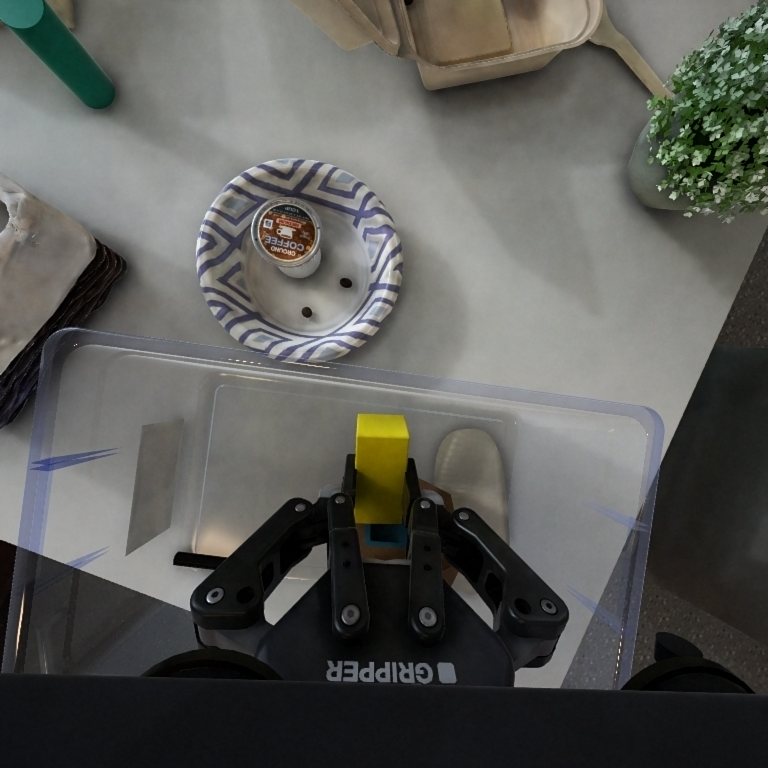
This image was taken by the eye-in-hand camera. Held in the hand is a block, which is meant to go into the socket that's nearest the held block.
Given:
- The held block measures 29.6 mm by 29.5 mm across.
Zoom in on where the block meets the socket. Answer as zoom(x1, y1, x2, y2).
zoom(280, 380, 470, 570)
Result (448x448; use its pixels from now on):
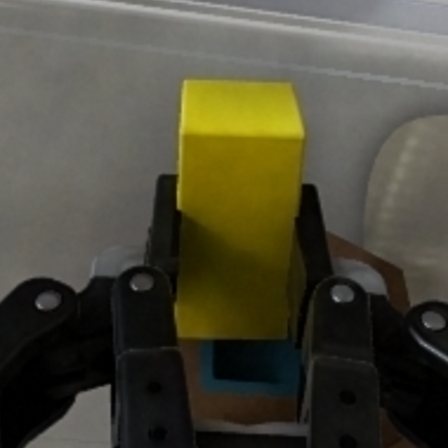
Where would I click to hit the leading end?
[228, 301]
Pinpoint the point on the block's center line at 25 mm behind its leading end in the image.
[233, 224]
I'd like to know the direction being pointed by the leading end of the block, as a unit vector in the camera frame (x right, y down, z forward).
[-0.06, 0.94, 0.33]
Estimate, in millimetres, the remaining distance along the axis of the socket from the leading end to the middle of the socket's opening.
7.7 mm
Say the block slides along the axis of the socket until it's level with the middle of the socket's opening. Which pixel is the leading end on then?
[224, 319]
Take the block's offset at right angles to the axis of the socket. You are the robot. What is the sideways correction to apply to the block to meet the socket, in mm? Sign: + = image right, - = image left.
+14.3 mm
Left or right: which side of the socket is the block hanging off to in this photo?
left
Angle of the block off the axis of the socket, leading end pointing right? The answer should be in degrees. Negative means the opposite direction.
7
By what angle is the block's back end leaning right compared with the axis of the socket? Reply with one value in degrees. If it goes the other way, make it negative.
-7
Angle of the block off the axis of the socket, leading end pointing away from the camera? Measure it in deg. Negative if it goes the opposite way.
-12
